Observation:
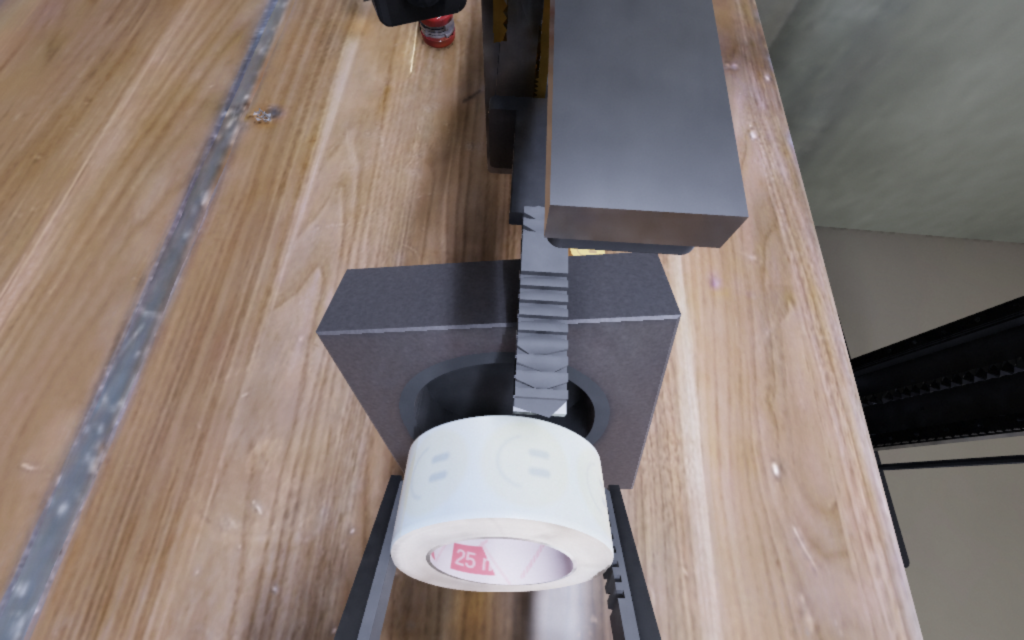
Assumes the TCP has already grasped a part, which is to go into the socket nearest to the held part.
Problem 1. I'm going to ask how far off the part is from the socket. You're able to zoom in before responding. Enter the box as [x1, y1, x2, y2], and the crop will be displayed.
[340, 290, 690, 640]
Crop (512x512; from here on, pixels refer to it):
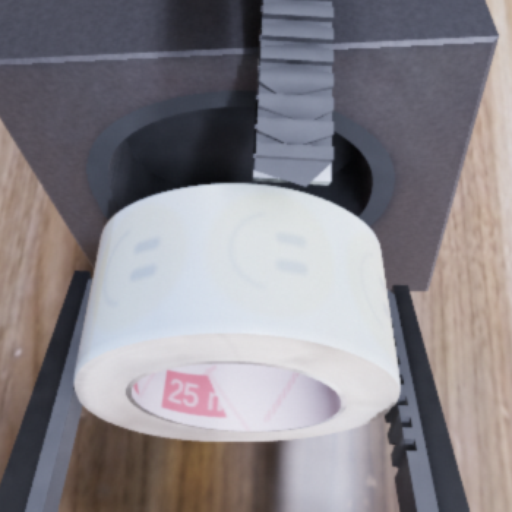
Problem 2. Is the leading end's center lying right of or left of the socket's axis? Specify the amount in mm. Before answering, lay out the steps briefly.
Leading end at (238, 258), socket at (238, 191)
Gap along the axis ≈ 16.3 mm
Pushed straight in, it lands at (240, 198)
Its miss has a component of 2.9 px right
Scale that way ≈ 3.91 px/mm
Offset = 2.9 / 3.91 = 0.7 mm
=> Right, 0.7 mm
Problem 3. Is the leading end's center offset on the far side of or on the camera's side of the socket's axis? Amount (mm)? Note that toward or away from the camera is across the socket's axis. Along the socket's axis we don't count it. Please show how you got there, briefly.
Leading end at (238, 258), socket at (238, 191)
Gap along the axis ≈ 16.3 mm
Pushed straight in, it lands at (240, 198)
Its miss has a component of 6.5 px away from the camera
Scale that way ≈ 2.08 px/mm
Offset = 6.5 / 2.08 = 3.1 mm
=> Far side, 3.1 mm
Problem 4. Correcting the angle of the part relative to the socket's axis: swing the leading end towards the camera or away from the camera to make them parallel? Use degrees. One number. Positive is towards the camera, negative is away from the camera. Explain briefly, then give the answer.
Leading end at (238, 258)
30 mm back along its center line: (232, 400)
If it were straight, that would be at (232, 400)
The difference has a component of 0.4 px towards the camera
At about 1.42 px/mm, that's 0.4 / 1.42 = 0.3 mm
Its tail end leans asin(0.3 / 30) = 1° that way, so its leading end points away from the camera
=> 1
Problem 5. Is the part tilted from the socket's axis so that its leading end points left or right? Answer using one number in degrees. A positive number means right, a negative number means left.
0
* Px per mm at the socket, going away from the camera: 2.1
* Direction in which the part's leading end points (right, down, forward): [0.02, -0.70, 0.71]
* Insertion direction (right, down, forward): [0.02, -0.70, 0.71]
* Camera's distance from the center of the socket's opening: 15.6 cm
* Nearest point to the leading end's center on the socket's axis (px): (235, 252)
